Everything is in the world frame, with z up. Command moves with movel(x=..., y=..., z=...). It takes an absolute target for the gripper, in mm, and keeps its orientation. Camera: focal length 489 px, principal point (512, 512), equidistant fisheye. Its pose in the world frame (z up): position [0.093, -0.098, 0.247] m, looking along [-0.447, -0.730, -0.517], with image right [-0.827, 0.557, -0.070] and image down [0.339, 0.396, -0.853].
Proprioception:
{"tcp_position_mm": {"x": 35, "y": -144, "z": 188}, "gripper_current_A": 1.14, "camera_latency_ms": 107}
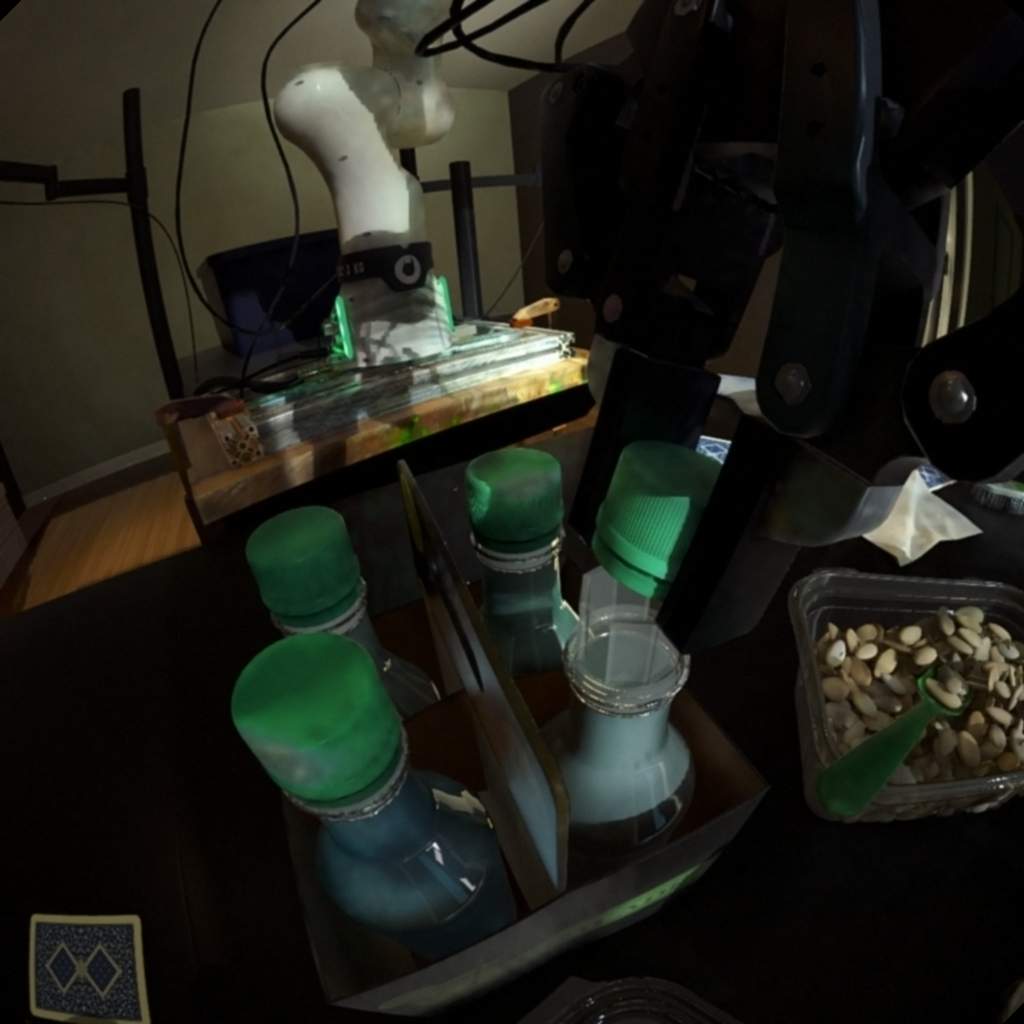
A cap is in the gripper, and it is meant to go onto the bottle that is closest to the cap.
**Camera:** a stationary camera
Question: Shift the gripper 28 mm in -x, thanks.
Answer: movel(x=7, y=-144, z=188)
